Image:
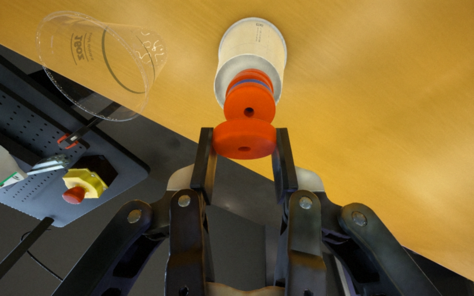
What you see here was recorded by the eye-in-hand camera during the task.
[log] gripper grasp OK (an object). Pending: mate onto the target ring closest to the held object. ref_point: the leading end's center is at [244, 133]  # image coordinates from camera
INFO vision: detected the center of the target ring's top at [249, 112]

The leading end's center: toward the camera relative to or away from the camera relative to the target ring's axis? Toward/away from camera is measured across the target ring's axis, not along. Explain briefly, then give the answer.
Leading end at [244, 133], target ring at [249, 112]
Gap along the axis ≈ 29.8 mm
Pushed straight on, it lands at [247, 109]
Its miss has a component of 2.3 px toward the camera
Scale that way ≈ 1.26 px/mm
Offset = 2.3 / 1.26 = 1.8 mm
Final answer: toward

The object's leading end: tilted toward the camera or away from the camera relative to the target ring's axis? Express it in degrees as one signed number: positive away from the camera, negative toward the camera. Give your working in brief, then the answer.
If it were straight, the object would be seen about 35° from end-on
It's seen about 62° from end-on
Its rear end leans 62 - 35 = 27° away from the camera, so its leading end points toward the camera
Final answer: -27

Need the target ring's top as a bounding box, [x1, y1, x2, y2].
[223, 87, 275, 133]

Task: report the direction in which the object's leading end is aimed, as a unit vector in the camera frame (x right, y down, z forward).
[0.02, -0.92, 0.40]

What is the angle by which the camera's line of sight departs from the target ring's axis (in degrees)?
29°

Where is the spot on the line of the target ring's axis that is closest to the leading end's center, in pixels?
[246, 136]
